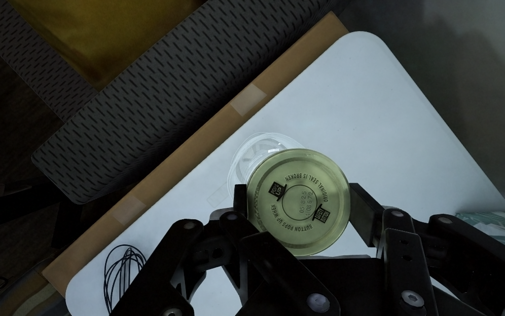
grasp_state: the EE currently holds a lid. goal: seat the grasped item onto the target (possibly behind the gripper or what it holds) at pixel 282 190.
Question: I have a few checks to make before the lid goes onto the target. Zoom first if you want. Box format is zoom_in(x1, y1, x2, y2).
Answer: zoom_in(200, 120, 370, 290)
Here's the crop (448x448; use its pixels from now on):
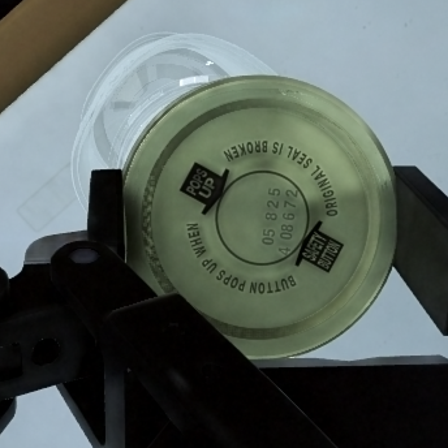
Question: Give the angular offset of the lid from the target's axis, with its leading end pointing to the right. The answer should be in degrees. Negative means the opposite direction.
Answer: -0.4
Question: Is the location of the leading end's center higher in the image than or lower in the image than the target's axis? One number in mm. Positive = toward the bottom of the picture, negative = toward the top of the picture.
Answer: -1.8
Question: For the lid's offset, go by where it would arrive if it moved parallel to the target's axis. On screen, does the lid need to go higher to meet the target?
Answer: No
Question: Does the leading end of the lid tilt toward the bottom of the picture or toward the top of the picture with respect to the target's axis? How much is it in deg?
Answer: 5.4° down
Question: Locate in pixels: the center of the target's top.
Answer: (216,187)
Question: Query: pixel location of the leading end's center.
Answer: (251,211)
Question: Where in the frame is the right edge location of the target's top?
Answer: (315,186)
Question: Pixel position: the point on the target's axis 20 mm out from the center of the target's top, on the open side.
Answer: (228,203)
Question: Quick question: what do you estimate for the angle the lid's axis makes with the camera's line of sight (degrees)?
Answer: 15.4
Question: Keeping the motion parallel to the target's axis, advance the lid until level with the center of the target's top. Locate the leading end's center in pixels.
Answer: (226,180)
